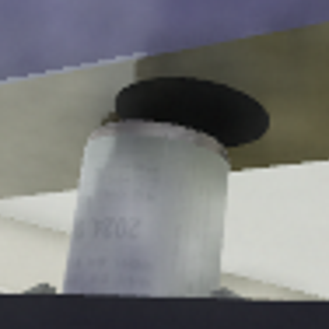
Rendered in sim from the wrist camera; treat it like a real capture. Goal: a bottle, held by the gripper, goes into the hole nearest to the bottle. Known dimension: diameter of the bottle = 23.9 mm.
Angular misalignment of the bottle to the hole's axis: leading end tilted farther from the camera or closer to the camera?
closer
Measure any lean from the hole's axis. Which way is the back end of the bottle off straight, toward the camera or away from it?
Away from the camera, by 6°.
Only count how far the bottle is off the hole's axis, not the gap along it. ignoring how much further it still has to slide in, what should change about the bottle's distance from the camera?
make it closer
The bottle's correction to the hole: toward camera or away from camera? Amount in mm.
Toward camera, 8.1 mm.
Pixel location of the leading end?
[159, 142]
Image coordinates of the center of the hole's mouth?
[191, 114]
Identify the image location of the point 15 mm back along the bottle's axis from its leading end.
[147, 235]
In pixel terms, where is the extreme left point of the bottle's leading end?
[90, 132]
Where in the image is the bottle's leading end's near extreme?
[161, 119]
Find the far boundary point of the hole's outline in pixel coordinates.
[186, 146]
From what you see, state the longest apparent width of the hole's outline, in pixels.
157
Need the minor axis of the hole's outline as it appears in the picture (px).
69
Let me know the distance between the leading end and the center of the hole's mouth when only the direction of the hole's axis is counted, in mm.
1.8
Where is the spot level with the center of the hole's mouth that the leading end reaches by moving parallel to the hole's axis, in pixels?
[160, 131]
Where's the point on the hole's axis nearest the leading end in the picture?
[190, 125]
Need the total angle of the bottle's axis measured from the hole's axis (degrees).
6
